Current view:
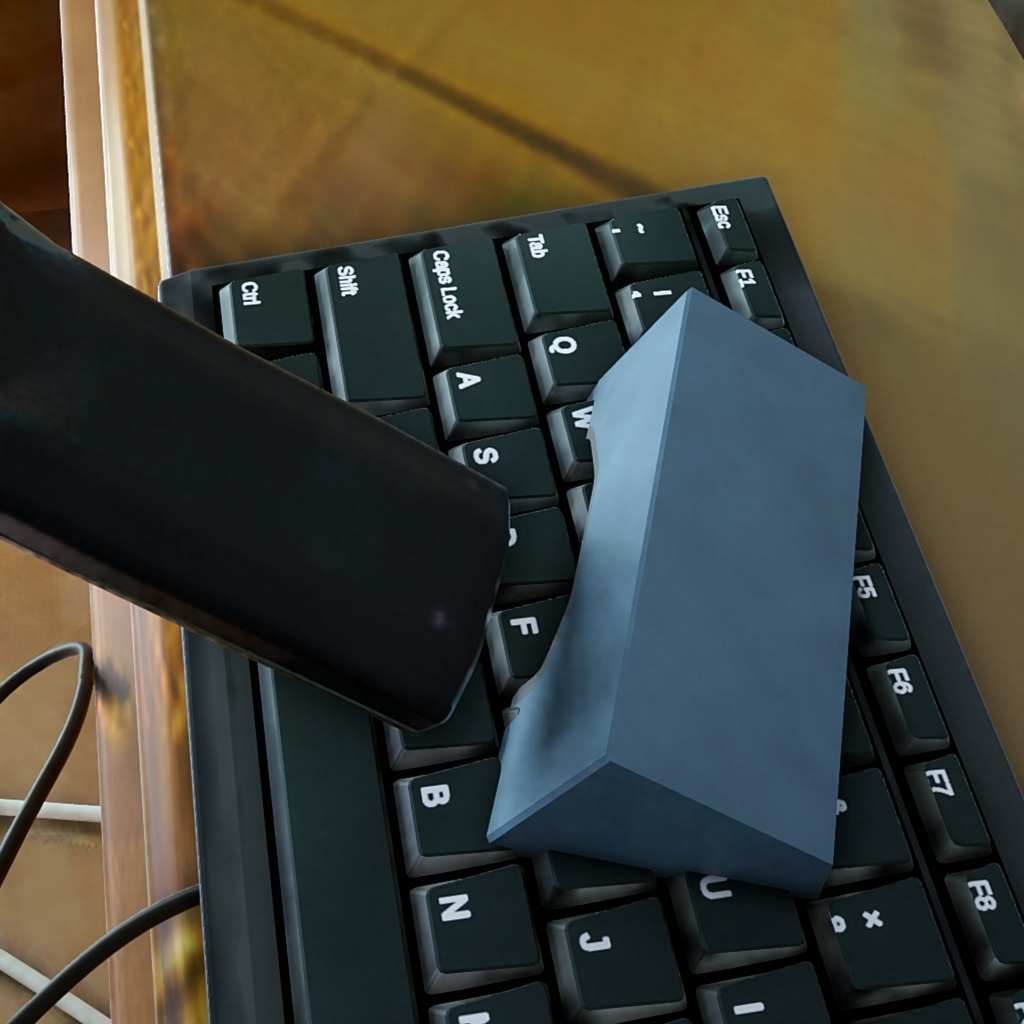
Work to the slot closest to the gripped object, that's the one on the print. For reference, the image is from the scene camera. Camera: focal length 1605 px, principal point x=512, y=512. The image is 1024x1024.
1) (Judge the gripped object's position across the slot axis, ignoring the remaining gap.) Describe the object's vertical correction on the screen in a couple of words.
Move it up

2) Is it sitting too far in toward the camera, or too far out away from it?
Too far in toward the camera

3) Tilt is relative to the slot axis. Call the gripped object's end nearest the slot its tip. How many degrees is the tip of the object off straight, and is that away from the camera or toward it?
3°, away from the camera

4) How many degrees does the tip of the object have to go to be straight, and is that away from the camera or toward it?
3°, toward the camera

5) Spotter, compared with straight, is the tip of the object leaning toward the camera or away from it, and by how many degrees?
Away from the camera, 3°

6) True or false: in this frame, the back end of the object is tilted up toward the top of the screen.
True

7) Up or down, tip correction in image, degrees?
Up 2°
